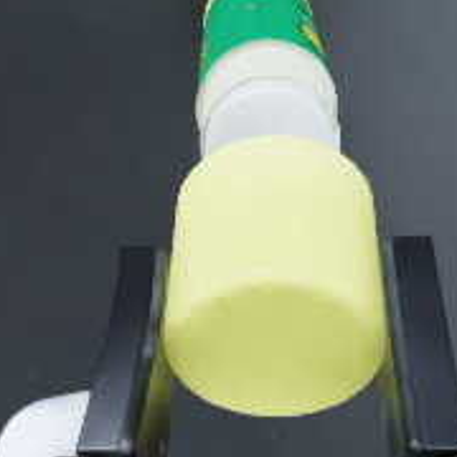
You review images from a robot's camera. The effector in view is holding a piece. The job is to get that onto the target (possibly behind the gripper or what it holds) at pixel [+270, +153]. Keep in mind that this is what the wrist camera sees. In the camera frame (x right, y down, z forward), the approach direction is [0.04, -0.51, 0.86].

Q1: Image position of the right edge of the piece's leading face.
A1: (373, 207)
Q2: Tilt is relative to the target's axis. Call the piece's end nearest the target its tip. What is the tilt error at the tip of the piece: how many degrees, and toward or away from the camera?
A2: 16° toward the camera
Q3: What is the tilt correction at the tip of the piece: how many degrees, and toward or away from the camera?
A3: 16° away from the camera
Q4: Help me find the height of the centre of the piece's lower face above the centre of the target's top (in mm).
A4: 29.9
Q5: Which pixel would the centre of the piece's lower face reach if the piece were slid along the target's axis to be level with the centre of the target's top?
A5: (267, 145)
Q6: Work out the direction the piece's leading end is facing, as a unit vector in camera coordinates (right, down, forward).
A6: [0.07, -0.73, 0.68]
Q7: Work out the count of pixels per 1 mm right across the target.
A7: 5.3
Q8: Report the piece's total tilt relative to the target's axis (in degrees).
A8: 17
